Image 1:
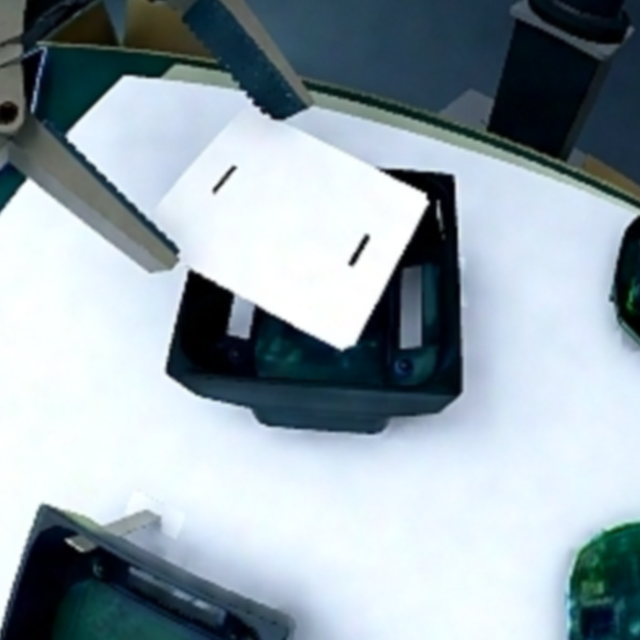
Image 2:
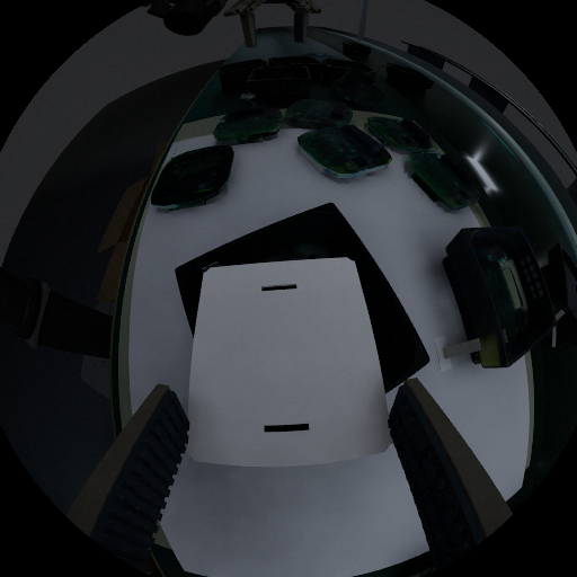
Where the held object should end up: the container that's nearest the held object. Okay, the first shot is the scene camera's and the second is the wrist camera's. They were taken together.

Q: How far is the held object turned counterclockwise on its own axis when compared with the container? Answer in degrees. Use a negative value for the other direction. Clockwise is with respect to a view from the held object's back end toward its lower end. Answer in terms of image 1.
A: -22
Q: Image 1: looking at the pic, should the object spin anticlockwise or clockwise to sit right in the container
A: anticlockwise
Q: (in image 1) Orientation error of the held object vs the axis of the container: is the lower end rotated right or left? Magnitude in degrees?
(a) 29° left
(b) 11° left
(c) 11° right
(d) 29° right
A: b
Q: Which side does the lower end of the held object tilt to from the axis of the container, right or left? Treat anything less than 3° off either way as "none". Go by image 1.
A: left
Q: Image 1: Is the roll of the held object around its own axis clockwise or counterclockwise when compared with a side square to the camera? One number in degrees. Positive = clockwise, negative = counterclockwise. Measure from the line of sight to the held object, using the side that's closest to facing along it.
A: 23
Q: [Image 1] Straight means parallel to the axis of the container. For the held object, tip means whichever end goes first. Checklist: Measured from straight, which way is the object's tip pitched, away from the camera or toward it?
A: The tip is pitched 8° away from the camera.
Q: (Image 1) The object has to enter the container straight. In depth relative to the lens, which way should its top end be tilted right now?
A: Away from the lens
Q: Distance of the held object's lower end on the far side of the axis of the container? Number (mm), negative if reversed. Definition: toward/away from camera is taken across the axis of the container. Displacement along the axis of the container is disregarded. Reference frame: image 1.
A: 13.5
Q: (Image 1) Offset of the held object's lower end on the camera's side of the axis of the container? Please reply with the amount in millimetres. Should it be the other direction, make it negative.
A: -13.5
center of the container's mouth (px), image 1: (322, 259)
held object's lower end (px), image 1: (289, 214)
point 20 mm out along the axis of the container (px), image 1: (318, 222)
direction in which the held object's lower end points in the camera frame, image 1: [-0.23, 0.30, 0.93]
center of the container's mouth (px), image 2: (296, 315)
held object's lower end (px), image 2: (282, 352)
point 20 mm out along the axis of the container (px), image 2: (296, 301)
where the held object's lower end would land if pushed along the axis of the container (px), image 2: (283, 353)
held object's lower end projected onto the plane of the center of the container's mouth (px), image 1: (292, 231)
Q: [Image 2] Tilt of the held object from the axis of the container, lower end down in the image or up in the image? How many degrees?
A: 13° down
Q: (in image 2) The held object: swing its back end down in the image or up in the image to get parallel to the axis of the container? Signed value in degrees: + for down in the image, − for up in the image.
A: 13
